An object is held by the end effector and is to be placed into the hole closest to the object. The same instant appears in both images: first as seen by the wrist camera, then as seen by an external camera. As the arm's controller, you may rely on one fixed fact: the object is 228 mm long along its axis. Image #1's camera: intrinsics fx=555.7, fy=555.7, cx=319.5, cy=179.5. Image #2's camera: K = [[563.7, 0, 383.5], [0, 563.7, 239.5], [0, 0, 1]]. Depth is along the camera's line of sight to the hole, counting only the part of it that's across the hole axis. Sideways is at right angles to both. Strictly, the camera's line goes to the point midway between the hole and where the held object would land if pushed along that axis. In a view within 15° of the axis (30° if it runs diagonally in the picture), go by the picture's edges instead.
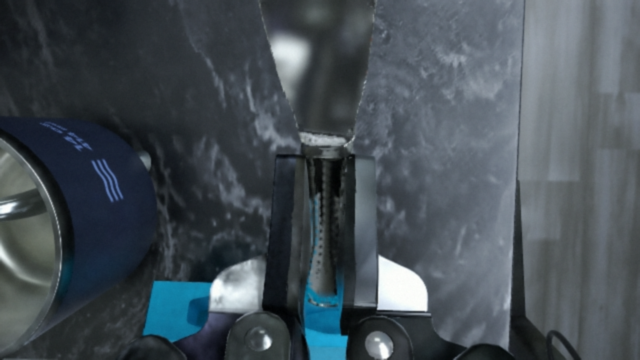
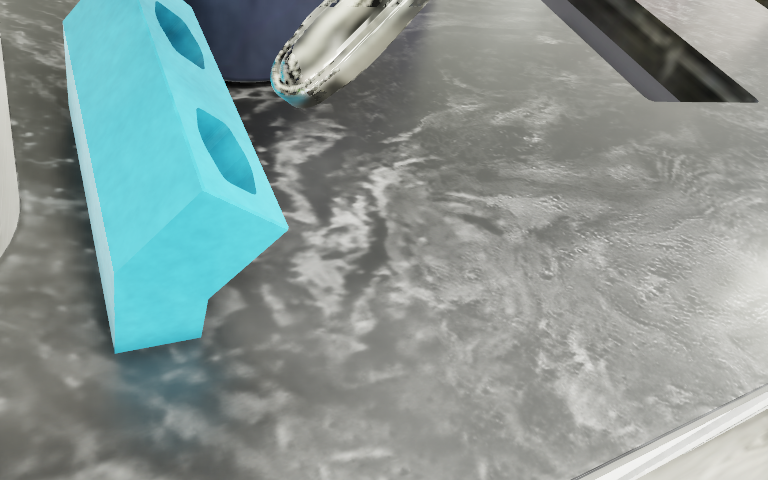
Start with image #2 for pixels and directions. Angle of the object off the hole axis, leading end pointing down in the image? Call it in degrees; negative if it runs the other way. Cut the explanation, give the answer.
-1

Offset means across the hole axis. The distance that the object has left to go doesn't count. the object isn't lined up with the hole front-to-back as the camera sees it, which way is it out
back, away from the camera

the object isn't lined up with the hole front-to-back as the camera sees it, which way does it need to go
forward, toward the camera

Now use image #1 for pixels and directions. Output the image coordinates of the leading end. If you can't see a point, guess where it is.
(327, 299)

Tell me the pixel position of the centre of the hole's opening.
(333, 316)

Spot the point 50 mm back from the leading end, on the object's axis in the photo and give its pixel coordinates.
(327, 250)

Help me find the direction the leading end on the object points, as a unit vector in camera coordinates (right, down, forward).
[0.01, 0.51, 0.86]

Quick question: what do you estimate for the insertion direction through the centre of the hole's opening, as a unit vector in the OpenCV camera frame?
[0.02, 0.50, 0.87]

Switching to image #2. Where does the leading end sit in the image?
(280, 94)

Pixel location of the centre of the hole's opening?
(226, 150)

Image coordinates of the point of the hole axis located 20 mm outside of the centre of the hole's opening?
(285, 93)

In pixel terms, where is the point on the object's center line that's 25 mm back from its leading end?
(360, 19)

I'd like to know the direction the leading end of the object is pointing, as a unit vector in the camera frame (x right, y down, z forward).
[-0.76, 0.60, 0.26]

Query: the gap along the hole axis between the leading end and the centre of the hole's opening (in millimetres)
18.2 mm

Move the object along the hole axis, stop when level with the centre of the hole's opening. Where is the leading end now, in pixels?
(227, 145)

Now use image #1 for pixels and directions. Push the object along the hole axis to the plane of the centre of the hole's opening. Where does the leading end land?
(327, 312)

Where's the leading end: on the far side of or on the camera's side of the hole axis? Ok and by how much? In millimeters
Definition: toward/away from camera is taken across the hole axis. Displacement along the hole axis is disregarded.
Far side, 1.6 mm

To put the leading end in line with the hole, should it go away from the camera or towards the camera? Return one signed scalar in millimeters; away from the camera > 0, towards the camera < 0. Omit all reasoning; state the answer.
-1.6
